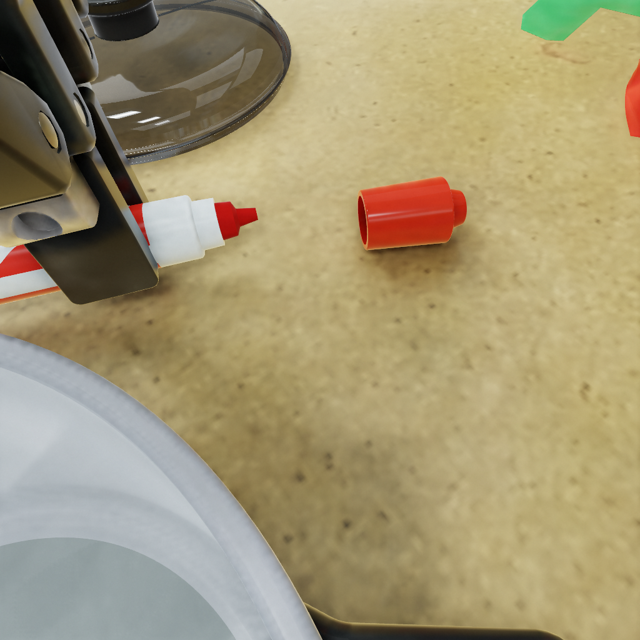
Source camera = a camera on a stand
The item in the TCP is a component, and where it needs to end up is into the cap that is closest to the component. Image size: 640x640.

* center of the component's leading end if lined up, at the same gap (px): [260, 234]
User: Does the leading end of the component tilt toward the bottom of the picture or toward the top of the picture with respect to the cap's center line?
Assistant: up
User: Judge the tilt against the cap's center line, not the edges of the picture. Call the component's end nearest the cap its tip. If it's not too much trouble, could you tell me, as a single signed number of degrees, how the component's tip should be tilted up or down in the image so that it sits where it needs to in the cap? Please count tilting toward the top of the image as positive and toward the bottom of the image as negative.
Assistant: -5°
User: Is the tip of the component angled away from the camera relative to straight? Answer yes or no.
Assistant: yes
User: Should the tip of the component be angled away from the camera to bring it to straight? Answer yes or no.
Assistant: no
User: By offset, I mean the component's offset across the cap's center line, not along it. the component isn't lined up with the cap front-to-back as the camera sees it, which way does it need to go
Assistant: back, away from the camera
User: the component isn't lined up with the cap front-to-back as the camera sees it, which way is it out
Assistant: forward, toward the camera
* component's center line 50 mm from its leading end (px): [61, 255]
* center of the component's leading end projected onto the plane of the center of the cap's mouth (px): [362, 199]
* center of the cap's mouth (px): [362, 220]
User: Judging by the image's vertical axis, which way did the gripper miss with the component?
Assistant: Up
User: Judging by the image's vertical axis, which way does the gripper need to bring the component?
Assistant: Down
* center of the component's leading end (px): [256, 213]
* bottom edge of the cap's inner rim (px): [365, 244]
